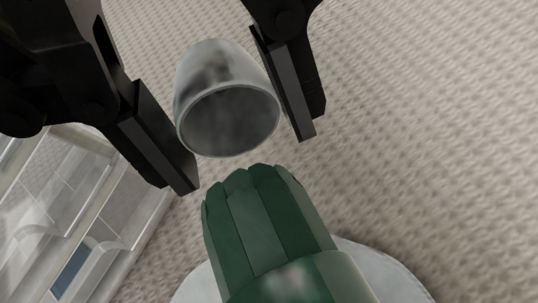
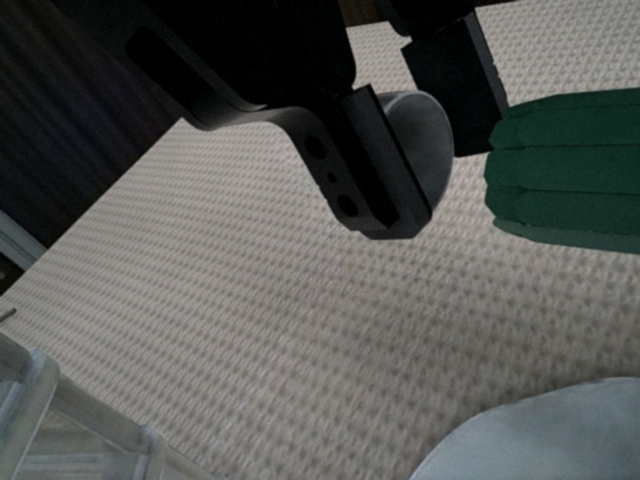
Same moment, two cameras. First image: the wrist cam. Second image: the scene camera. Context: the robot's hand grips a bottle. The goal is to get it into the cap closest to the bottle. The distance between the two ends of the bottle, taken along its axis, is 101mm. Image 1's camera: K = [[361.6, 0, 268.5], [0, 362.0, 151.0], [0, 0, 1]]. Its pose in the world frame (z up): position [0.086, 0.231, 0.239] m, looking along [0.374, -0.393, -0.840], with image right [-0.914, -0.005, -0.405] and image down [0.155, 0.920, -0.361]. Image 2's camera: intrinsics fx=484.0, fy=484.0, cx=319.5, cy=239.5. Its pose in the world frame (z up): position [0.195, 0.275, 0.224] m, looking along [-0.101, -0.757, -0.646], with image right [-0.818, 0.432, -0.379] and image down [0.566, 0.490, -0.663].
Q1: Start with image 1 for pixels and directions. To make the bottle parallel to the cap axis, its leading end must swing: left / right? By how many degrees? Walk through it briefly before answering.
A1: Leading end at [247, 194]
30 mm back along its center line: [285, 284]
If it were straight, that would be at [276, 288]
The difference has a component of 9.8 px right
At about 3.84 px/mm, that's 9.8 / 3.84 = 2.6 mm
Its back end leans asin(2.6 / 30) = 5° that way, so its leading end points left
Final answer: right, 5°
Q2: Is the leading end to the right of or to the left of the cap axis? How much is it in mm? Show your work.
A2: Leading end at [247, 194], cap at [231, 124]
Gap along the axis ≈ 29.7 mm
Pushed straight in, it lands at [226, 126]
Its miss has a component of 5.3 px left
Scale that way ≈ 2.79 px/mm
Offset = 5.3 / 2.79 = 1.9 mm
Final answer: left, 1.9 mm
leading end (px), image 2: [510, 170]
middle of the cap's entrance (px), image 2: [415, 160]
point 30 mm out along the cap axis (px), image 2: [515, 165]
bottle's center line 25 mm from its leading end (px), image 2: [632, 172]
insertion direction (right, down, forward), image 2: [-0.66, -0.16, 0.73]
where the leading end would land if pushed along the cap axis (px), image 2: [411, 164]
